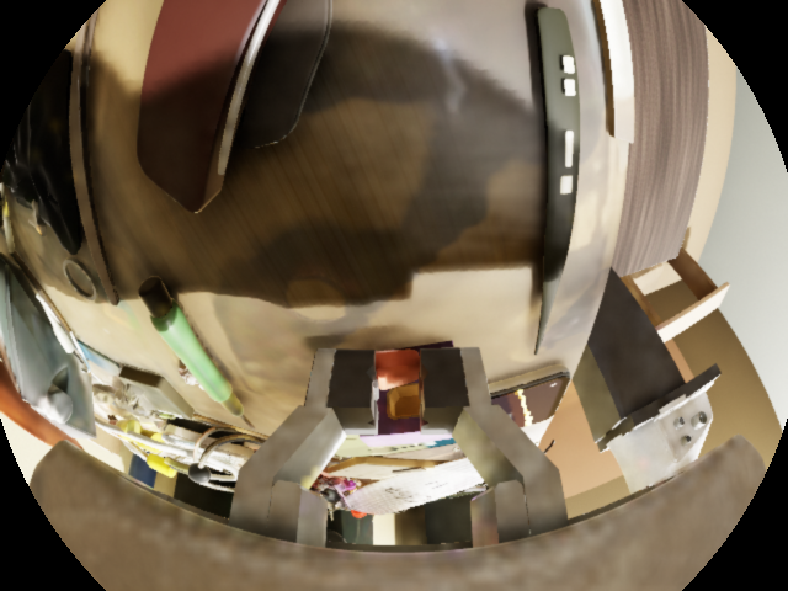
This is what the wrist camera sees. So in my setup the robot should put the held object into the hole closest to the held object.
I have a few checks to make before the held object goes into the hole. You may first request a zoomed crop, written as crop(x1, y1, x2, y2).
crop(350, 300, 500, 450)
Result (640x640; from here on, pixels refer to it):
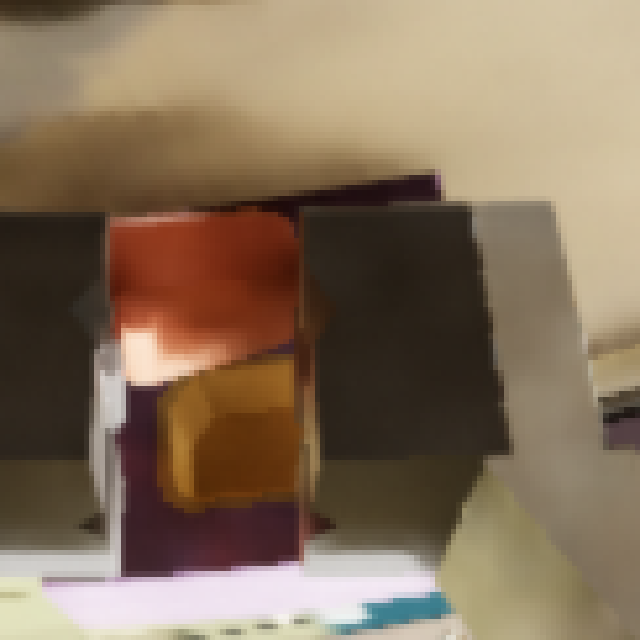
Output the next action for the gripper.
Swing the held object's rear end 5.0 degrees to the left and 5.1 degrees further from the camera, pivoting on its leading end. Turn it 13.4 degrees clockwise, as seen from its rear end. Move the held object 0.0030 m to the right. Then push it straight in.
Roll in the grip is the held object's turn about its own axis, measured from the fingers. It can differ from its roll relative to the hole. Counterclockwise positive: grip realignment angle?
-16.2°
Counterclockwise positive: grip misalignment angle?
+16.2°
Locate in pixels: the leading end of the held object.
(206, 334)
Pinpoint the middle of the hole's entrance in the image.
(284, 425)
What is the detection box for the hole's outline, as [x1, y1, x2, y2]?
[170, 351, 403, 500]
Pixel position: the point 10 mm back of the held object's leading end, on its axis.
(194, 265)
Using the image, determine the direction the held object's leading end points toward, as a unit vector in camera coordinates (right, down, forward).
[0.09, 0.66, 0.74]
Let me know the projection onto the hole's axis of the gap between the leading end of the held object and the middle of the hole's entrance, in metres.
0.0169 m
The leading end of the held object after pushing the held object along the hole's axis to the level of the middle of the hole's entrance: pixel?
(247, 433)
